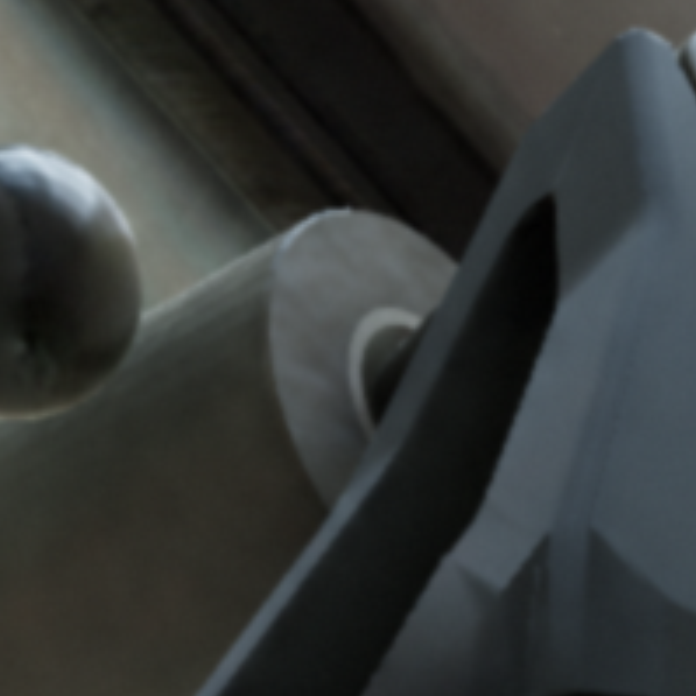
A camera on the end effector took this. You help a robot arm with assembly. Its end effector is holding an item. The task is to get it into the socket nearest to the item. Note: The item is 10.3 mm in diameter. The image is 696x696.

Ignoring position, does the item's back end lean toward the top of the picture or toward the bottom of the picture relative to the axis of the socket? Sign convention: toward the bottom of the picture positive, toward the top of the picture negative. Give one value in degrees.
-14
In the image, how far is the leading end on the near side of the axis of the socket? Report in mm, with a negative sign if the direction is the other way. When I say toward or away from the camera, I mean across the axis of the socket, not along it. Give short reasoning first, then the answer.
Leading end at (414, 422), socket at (422, 406)
Gap along the axis ≈ 1.1 mm
Pushed straight in, it lands at (404, 428)
Its miss has a component of 25.5 px to the near side
Scale that way ≈ 6.98 px/mm
Offset = 25.5 / 6.98 = 3.7 mm
Answer: 3.7
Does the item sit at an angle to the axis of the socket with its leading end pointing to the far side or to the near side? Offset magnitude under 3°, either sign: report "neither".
Far side
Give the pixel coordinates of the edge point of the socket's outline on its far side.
(465, 384)
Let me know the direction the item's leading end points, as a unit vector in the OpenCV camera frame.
[-0.57, 0.64, 0.51]
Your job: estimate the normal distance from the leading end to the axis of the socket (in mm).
3.7
